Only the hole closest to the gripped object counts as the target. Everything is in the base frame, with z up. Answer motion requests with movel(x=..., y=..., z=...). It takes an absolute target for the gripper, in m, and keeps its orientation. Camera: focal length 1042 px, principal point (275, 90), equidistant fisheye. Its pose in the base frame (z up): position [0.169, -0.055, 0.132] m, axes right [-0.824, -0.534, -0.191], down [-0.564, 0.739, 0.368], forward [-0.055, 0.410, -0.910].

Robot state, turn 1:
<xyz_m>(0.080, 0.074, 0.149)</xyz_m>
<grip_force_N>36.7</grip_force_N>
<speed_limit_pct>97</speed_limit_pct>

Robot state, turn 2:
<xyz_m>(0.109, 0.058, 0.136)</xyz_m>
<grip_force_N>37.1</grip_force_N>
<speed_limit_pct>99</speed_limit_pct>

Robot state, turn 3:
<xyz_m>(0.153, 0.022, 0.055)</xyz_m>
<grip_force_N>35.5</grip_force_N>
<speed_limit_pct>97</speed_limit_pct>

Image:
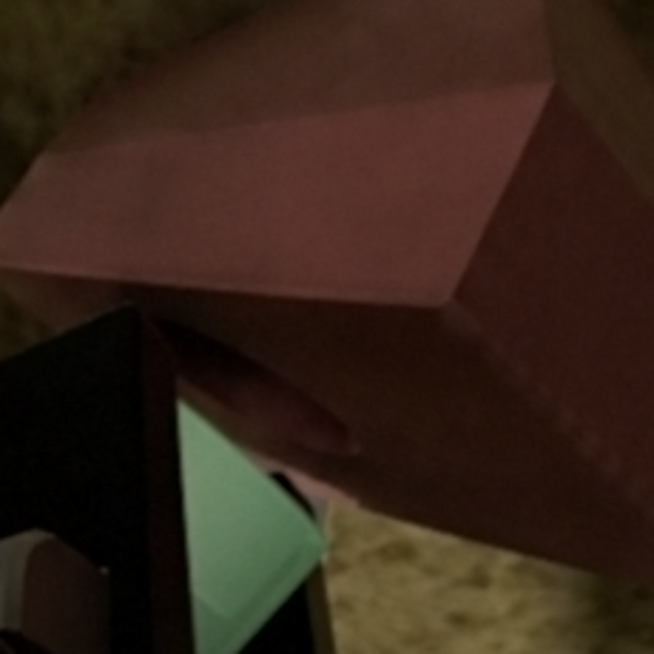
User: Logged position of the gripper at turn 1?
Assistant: (0.080, 0.074, 0.149)
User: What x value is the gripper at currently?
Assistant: 0.153 m
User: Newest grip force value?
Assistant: 35.5 N
